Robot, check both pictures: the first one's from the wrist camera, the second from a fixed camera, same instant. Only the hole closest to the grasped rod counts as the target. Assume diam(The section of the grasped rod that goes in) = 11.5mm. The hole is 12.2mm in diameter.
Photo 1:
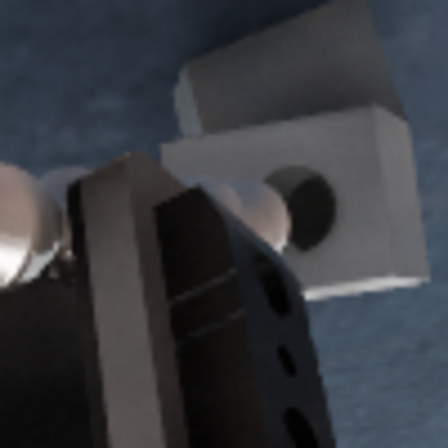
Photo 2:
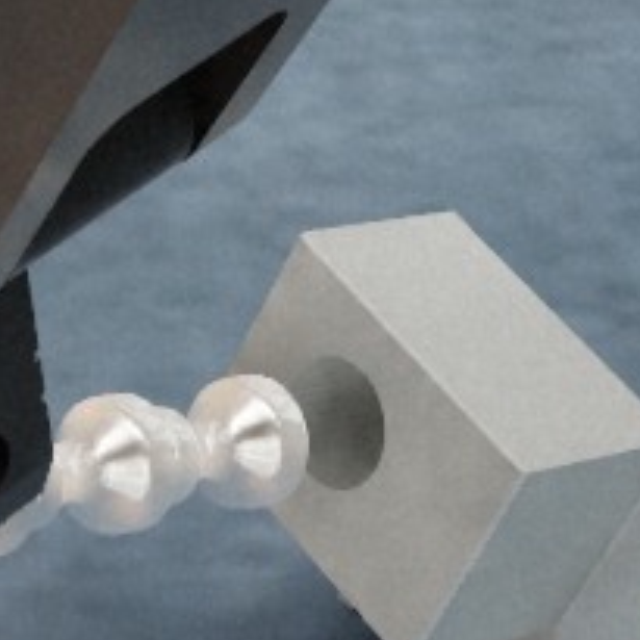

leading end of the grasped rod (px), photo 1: [249, 223]
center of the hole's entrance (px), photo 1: [294, 208]
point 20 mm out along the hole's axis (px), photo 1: [246, 196]
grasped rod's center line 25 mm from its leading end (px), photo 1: [174, 224]
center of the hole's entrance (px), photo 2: [335, 423]
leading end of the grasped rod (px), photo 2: [263, 439]
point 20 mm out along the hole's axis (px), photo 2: [173, 454]
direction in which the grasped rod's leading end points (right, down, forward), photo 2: [0.73, -0.10, 0.67]
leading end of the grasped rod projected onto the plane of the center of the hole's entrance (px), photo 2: [363, 419]
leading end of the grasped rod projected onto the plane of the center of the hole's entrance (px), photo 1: [279, 230]
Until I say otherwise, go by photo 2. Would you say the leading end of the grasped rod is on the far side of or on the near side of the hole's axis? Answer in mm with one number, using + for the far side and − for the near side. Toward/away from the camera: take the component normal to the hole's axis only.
-3.6
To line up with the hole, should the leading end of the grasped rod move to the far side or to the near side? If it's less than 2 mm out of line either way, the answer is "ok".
far side
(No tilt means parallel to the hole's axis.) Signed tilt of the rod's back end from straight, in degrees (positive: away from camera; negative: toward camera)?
-4°
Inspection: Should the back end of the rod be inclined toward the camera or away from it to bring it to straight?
The back end should be inclined 4° away from the camera.
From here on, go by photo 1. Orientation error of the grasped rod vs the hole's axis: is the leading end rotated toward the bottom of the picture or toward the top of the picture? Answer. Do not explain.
up
